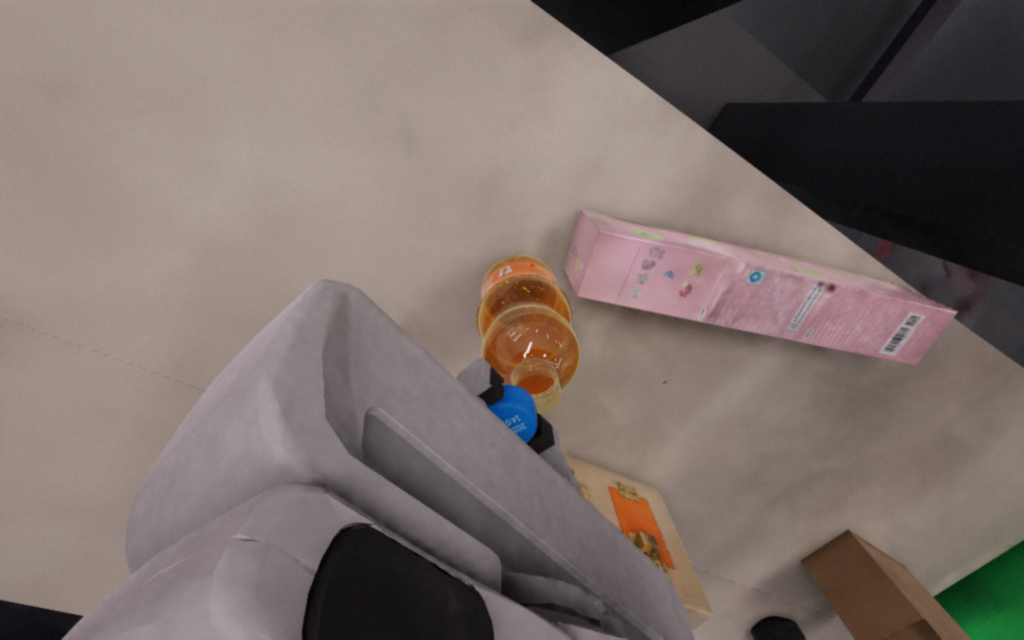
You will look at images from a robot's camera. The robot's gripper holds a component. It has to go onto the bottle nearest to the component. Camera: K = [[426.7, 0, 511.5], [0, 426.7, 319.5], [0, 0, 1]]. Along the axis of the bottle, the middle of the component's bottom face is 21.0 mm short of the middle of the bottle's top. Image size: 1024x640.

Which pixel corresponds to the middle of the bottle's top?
(536, 388)

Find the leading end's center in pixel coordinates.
(506, 408)

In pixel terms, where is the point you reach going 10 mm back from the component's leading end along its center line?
(507, 421)

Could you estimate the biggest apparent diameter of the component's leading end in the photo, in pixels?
58

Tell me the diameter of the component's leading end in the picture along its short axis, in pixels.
47

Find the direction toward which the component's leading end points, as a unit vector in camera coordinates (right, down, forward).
[-0.03, -0.44, 0.90]

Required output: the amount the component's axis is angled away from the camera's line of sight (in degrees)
38

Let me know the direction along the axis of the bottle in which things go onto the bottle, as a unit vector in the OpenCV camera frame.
[-0.05, -0.45, 0.89]

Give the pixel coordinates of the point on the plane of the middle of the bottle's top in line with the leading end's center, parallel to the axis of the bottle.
(505, 382)

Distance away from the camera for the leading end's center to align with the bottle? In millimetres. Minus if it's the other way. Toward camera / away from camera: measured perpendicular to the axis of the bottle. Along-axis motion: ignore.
6

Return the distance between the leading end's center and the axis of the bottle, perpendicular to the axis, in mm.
17
